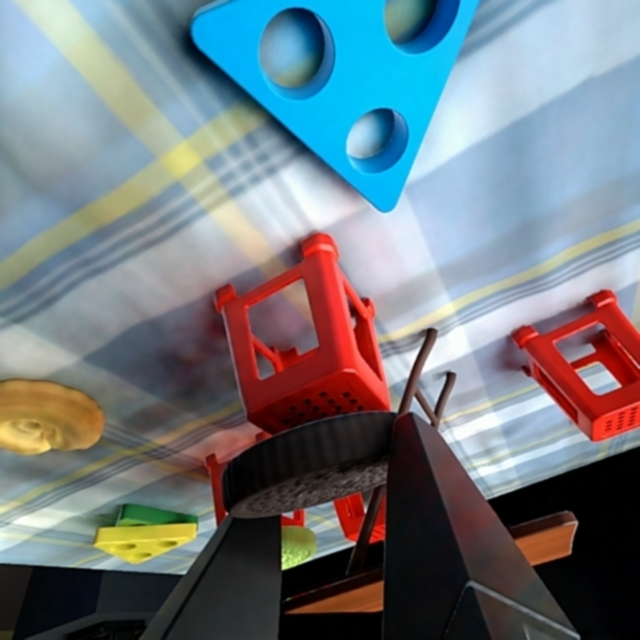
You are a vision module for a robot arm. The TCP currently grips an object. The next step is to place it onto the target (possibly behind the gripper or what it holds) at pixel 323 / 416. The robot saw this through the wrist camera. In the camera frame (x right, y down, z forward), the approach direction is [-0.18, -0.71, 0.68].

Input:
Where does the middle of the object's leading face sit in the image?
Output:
(320, 450)
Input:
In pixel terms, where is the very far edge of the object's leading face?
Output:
(324, 470)
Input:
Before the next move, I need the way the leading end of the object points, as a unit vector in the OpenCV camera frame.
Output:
[-0.25, -0.80, 0.54]
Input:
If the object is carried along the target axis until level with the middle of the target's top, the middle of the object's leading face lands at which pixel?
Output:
(315, 424)
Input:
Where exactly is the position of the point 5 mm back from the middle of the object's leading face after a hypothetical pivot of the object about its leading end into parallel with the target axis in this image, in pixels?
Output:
(324, 472)
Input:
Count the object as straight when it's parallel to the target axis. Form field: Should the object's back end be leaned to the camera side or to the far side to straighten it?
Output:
The back end should be leaned 10° to the camera side.
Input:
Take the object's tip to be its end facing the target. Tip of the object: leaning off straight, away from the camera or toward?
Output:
Toward
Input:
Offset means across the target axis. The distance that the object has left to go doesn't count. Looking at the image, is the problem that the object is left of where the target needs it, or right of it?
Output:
It's left of it.
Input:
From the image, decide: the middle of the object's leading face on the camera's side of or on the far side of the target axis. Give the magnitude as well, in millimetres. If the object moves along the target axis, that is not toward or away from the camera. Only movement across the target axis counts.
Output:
Far side, 2.7 mm
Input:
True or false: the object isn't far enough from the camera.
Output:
False
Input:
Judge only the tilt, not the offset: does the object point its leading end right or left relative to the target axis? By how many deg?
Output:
Left, 3 degrees
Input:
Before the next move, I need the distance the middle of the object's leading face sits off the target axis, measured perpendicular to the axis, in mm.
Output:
3.5 mm
